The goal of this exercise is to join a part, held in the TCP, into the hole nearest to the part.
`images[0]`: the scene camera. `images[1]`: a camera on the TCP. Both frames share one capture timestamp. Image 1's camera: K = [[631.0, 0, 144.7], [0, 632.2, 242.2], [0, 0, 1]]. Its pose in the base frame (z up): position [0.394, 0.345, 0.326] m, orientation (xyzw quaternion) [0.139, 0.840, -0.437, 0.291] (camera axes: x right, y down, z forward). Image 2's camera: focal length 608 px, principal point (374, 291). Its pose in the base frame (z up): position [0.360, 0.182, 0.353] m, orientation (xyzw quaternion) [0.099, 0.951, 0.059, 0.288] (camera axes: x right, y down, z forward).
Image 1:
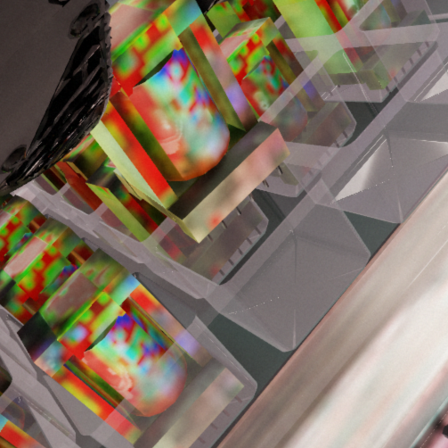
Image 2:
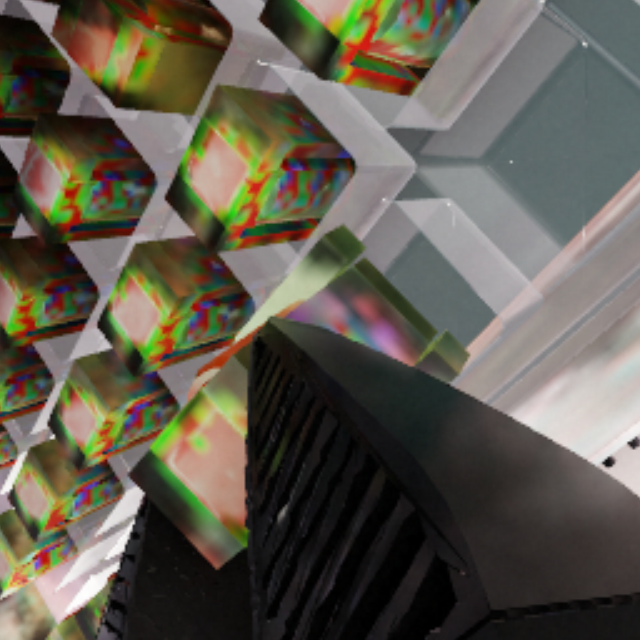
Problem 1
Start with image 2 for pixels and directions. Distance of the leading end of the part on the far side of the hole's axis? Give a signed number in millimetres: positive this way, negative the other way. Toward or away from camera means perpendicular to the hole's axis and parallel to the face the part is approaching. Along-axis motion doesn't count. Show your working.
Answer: Image 2: leading end at (365, 328), hole at (389, 318)
Image 1: leading end at (212, 186), hole at (232, 214)
Let g be the gap along the axis, d the offset away from image 2's camera, and s the offset downward in image 2
s ≈ -0.1 mm
In image 2 it looks 5.5 mm out along the axis: 0.55 g + 0.83 d = 5.5
In image 1 it looks 9.2 mm out along the axis: 0.87 g + 0.04 d - 0.5 s = 9.2
Solving: g = 10.5 mm, d = -0.4 mm
Answer: -0.4

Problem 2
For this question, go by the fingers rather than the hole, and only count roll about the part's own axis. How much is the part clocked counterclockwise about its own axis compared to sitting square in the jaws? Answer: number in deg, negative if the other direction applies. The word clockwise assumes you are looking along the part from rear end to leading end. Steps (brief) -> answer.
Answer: Across its leading end, its midline runs from (315, 276) to (416, 380)
Square in the fingers, that would run from (312, 279) to (420, 377)
So it's rolled about 5° clockwise
Answer: -5

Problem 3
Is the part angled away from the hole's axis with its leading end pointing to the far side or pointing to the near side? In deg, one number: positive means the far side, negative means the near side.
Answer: +6

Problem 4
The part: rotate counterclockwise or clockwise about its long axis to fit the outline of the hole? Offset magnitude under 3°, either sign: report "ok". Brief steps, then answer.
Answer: Across its leading end, its midline runs from (315, 276) to (416, 380)
Matched to the hole, that would run from (312, 279) to (419, 377)
So it's rolled about 4° clockwise
Answer: counterclockwise

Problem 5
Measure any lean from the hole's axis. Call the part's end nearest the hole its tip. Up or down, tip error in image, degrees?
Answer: Up 12°

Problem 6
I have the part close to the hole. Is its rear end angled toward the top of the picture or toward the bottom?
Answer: Bottom
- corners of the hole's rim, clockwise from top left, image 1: (239, 155), (326, 171), (222, 288), (152, 250)
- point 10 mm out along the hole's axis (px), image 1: (211, 189)
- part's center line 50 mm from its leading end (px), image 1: (117, 38)
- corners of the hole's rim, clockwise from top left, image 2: (384, 191), (510, 329), (395, 437), (293, 310)
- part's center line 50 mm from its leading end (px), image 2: (232, 463)
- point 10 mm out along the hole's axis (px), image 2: (365, 328)
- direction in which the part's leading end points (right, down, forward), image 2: [0.36, -0.33, 0.87]
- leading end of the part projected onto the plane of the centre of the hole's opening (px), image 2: (391, 317)
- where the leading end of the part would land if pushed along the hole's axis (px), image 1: (233, 213)

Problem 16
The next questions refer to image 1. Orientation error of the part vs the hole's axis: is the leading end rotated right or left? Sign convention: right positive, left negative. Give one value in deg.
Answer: -5

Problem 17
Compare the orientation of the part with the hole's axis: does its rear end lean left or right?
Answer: right
